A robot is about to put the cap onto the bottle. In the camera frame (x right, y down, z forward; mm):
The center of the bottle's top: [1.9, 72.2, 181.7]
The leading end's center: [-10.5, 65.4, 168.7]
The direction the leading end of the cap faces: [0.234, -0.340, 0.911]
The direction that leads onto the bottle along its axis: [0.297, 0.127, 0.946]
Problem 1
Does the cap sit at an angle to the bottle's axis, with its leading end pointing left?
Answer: Yes
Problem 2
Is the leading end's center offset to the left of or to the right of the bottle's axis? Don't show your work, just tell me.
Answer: Left
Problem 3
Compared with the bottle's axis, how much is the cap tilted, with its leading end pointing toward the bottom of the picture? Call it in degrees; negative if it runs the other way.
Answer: -27
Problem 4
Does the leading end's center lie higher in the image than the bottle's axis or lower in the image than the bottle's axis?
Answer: Higher
